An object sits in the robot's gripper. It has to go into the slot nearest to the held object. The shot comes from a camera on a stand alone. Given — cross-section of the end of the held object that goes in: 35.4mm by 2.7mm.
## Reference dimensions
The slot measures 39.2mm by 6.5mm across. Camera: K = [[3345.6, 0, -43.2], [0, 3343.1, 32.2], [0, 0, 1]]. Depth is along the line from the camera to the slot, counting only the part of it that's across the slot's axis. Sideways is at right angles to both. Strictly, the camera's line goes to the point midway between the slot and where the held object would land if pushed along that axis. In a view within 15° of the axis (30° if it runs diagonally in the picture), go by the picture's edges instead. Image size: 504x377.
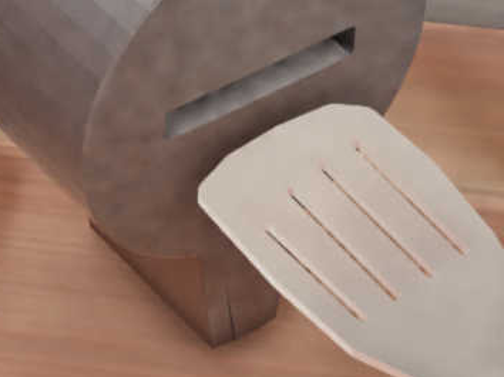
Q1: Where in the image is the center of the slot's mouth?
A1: (260, 83)

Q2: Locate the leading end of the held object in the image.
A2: (265, 136)

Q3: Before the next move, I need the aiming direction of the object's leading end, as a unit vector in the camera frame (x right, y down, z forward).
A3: [-0.55, -0.58, 0.60]

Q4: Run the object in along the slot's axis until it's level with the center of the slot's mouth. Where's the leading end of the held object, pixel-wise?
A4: (247, 119)

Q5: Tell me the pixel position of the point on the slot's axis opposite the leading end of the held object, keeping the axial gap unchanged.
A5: (278, 99)

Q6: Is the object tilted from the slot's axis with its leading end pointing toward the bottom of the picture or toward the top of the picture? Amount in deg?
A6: up, 1.7°

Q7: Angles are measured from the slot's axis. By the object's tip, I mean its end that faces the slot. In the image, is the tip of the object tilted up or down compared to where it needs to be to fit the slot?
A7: up

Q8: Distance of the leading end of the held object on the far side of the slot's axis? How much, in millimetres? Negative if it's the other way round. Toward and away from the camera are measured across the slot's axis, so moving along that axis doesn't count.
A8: +4.2

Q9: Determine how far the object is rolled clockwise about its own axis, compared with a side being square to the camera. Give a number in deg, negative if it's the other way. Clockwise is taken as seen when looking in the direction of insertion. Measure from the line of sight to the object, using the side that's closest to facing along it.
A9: +27.5

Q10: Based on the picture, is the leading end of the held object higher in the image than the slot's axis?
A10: no

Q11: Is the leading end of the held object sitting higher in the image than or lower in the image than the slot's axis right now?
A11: lower

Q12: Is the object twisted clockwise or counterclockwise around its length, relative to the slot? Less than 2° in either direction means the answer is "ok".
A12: counterclockwise

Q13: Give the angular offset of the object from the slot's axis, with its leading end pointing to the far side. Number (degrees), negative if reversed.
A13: -2.7
